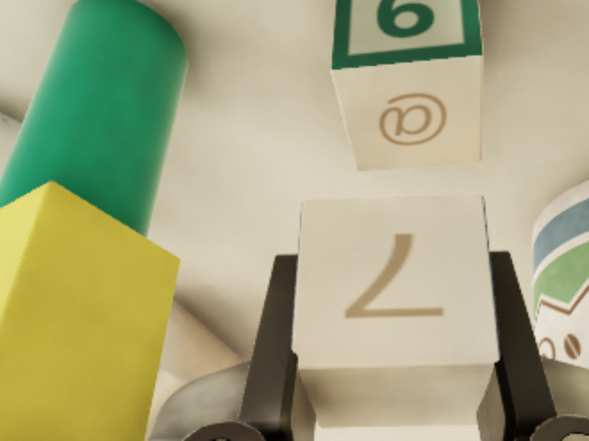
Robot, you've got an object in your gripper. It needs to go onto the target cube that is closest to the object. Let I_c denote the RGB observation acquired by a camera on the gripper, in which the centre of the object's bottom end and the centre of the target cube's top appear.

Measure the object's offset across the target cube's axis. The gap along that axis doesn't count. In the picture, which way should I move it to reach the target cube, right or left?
right

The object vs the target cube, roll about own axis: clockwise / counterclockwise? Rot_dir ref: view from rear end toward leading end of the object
Clockwise

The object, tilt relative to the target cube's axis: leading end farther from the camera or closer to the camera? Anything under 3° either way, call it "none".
none

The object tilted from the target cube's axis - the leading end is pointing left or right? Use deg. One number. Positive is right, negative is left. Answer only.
-1

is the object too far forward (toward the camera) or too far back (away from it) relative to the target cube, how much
too far forward, 1.8 mm

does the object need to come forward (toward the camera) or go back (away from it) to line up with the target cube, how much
back, 1.8 mm
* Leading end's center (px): (394, 246)
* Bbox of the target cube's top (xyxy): [328, 53, 484, 173]
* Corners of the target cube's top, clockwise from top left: (328, 69), (484, 53), (482, 163), (355, 173)
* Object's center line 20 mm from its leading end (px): (396, 344)
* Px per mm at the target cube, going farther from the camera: 3.5
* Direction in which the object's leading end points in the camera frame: [-0.01, -0.89, 0.46]
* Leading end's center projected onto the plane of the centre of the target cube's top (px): (395, 114)
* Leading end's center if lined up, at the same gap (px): (415, 252)
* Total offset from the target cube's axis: 4.2 mm
